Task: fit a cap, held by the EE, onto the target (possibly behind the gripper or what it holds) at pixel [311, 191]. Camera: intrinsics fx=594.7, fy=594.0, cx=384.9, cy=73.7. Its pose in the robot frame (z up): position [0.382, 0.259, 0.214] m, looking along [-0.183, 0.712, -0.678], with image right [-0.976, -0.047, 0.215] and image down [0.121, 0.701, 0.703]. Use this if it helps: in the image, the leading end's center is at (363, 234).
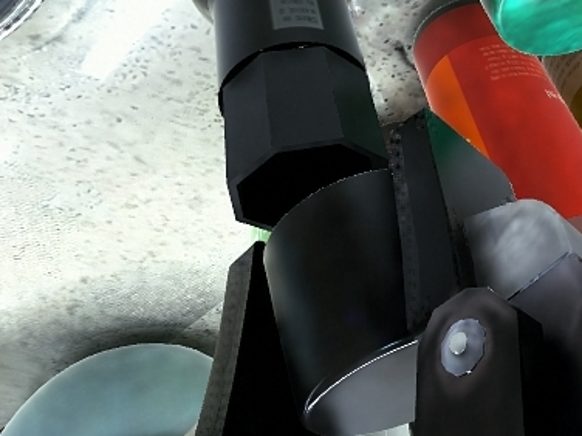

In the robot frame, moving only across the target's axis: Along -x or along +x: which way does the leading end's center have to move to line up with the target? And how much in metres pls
+x, 0.0076 m

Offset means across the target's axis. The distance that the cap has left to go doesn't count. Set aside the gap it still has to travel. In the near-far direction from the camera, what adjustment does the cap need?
Move it nearer the camera.

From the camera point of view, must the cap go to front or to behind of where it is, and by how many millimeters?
To front, 2.8 mm

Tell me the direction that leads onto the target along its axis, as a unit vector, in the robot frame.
[0.00, 0.00, -1.00]

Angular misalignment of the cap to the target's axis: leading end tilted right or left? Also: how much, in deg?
Left, 5 deg

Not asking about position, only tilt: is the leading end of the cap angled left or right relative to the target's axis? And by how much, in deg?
Left, 5 deg

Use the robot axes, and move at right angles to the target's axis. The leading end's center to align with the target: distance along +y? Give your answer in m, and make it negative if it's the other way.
-0.0021

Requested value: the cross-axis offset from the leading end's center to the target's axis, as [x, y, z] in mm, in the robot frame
[7.6, -2.1, 0.0]

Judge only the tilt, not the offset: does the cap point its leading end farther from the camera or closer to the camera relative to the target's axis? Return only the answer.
Farther
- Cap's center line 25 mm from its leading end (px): (413, 386)
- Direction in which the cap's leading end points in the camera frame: [-0.30, -0.66, 0.69]
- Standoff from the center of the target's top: 0.0087 m
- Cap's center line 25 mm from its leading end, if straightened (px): (397, 392)
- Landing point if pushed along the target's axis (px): (354, 190)
